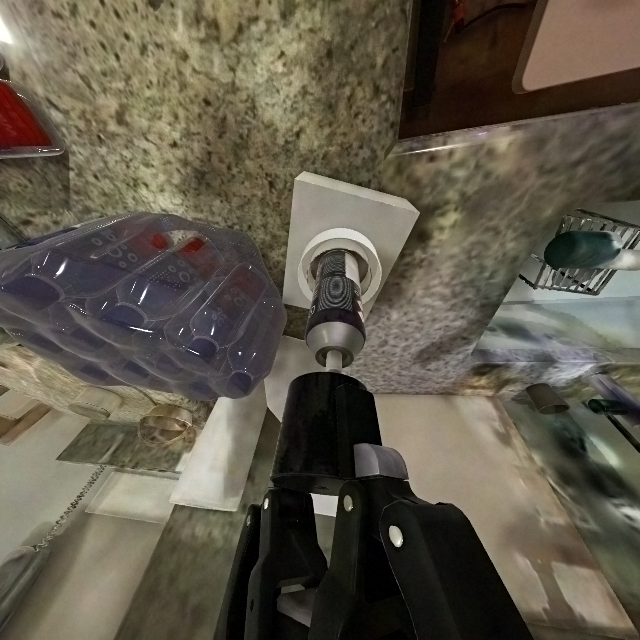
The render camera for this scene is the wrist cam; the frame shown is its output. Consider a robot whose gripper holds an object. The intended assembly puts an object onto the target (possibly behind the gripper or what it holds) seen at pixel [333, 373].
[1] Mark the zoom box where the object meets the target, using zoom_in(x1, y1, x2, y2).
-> zoom_in(230, 350, 370, 490)
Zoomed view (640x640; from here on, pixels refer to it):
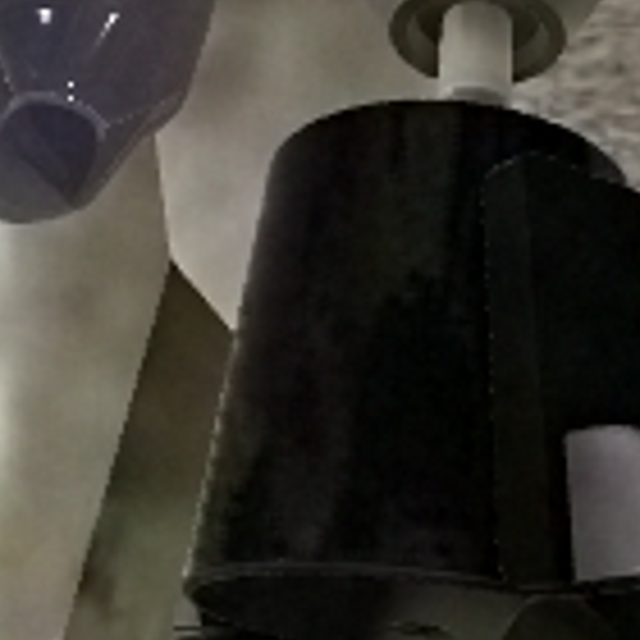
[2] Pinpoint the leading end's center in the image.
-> (447, 200)
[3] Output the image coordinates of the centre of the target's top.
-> (473, 108)
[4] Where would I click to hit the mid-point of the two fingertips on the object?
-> (426, 234)
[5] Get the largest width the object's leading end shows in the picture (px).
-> 366 px
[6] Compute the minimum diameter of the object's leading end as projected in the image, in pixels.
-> 179 px
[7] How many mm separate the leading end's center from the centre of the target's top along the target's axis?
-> 17.1 mm
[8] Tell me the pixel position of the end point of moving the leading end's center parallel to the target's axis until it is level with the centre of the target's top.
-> (453, 98)
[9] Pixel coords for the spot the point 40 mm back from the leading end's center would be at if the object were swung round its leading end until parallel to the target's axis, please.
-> (427, 542)
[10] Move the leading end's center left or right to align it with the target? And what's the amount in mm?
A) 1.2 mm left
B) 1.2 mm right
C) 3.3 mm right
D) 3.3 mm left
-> C
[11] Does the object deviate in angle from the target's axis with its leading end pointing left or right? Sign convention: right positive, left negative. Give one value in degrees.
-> 0
